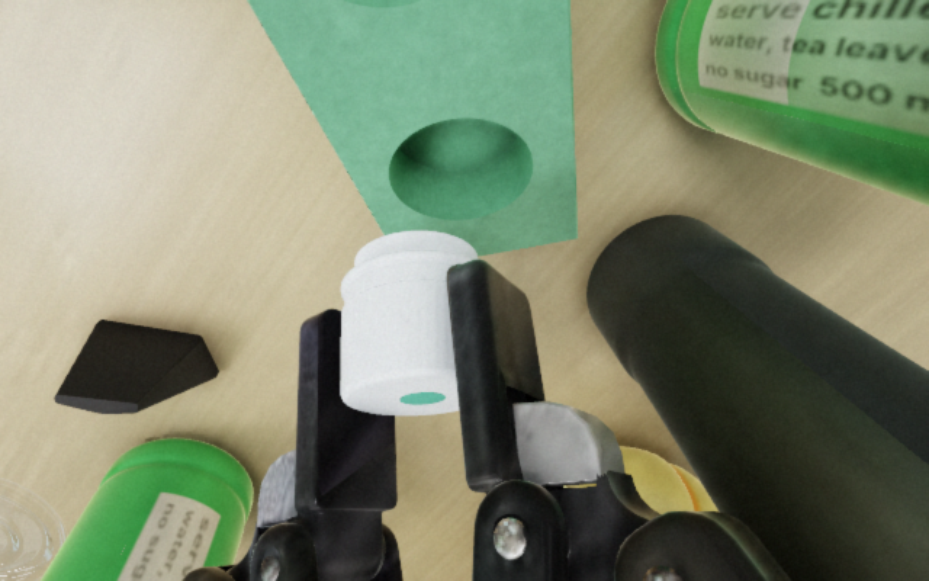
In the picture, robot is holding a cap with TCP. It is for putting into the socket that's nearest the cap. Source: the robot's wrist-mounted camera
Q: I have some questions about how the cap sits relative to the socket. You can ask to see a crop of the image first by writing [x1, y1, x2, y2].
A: [160, 10, 570, 420]
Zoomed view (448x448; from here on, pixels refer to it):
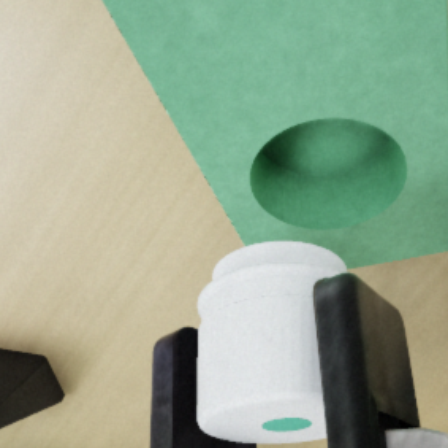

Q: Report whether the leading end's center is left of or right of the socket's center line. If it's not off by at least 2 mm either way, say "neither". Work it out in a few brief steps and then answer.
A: Leading end at [280, 276], socket at [329, 180]
Gap along the axis ≈ 24.2 mm
Pushed straight in, it lands at [277, 181]
Its miss has a component of 51.9 px left
Scale that way ≈ 4.68 px/mm
Offset = 51.9 / 4.68 = 11.1 mm
=> Left

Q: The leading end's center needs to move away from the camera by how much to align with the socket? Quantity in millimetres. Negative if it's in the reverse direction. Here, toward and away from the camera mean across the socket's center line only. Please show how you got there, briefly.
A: Leading end at [280, 276], socket at [329, 180]
Gap along the axis ≈ 24.2 mm
Pushed straight in, it lands at [277, 181]
Its miss has a component of 1.9 px closer to the camera
Scale that way ≈ 3.26 px/mm
Offset = 1.9 / 3.26 = 0.6 mm
=> +0.6

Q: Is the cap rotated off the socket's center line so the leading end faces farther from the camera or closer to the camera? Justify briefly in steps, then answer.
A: If it were straight, the cap would be seen about 56° from end-on
It's seen about 61° from end-on
Its rear end leans 61 - 56 = 5° farther from the camera, so its leading end points closer to the camera
=> Closer
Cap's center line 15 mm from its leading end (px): [283, 349]
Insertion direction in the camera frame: [-0.08, -0.86, 0.50]
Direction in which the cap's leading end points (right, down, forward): [-0.08, -0.90, 0.44]
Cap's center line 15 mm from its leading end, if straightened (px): [283, 347]
